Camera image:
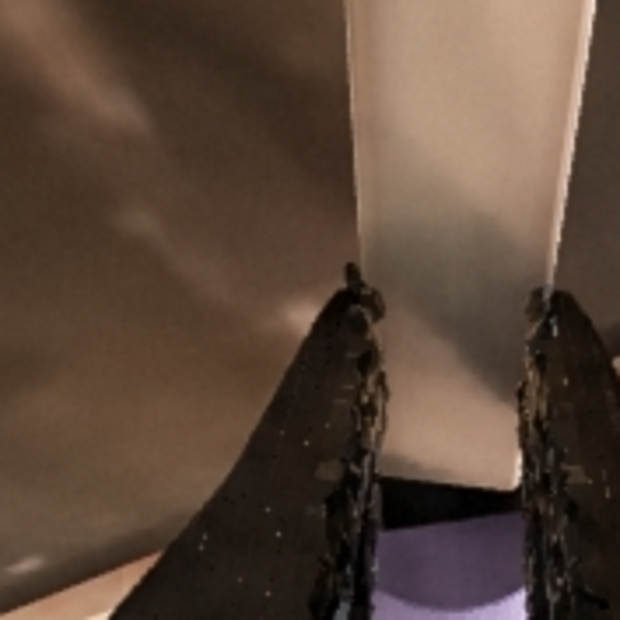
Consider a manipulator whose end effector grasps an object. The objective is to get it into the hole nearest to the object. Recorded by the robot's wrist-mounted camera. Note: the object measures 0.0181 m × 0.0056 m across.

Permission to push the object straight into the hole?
Not yet. Turn the object 17° counterclockwise, as seen from its tail end. Then slide it straight in.
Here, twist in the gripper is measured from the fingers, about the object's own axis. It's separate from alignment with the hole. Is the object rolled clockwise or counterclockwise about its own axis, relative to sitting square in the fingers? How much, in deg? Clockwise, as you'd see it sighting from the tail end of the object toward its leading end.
6° clockwise
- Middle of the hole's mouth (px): (450, 493)
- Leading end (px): (449, 463)
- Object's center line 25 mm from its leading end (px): (454, 354)
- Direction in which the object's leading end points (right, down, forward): [-0.03, 0.58, 0.82]
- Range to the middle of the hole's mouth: 14.4 cm
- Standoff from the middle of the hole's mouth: 8.0 mm
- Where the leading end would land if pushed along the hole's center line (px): (447, 491)
